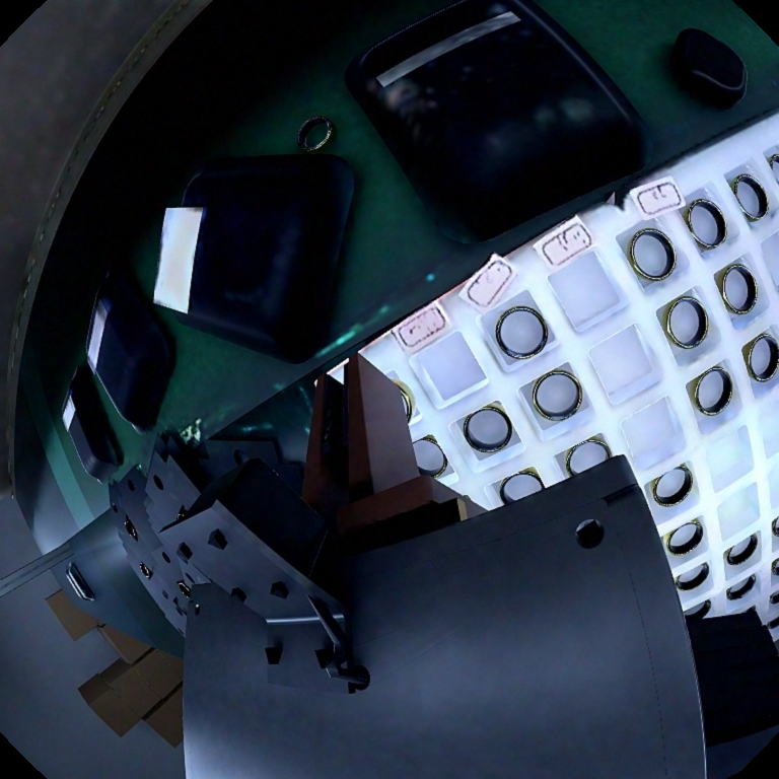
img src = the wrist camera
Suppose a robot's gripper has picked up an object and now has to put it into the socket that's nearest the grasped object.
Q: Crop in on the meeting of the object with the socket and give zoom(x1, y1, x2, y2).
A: zoom(330, 290, 490, 450)
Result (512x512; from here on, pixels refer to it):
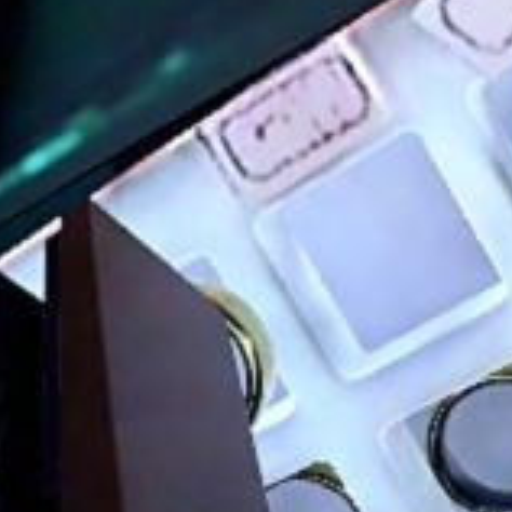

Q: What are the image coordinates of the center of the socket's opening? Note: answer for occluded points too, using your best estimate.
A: (178, 369)

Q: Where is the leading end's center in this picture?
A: (193, 361)

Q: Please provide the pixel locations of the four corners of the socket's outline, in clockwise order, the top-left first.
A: (65, 333), (202, 247), (298, 408), (155, 482)

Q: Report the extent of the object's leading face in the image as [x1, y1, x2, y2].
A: [114, 277, 277, 442]

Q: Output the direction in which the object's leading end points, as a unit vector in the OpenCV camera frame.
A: [0.33, -0.24, 0.91]

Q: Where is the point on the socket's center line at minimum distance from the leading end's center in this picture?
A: (140, 397)

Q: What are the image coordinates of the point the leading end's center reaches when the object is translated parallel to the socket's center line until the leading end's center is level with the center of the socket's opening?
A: (228, 335)

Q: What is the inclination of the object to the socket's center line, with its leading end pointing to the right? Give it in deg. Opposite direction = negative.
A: -1

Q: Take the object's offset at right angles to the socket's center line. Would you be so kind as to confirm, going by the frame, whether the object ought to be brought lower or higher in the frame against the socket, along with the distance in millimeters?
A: Lower, 6.0 mm

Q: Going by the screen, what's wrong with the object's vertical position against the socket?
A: It's high

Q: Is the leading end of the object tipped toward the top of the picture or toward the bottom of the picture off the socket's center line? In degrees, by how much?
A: up, 1°
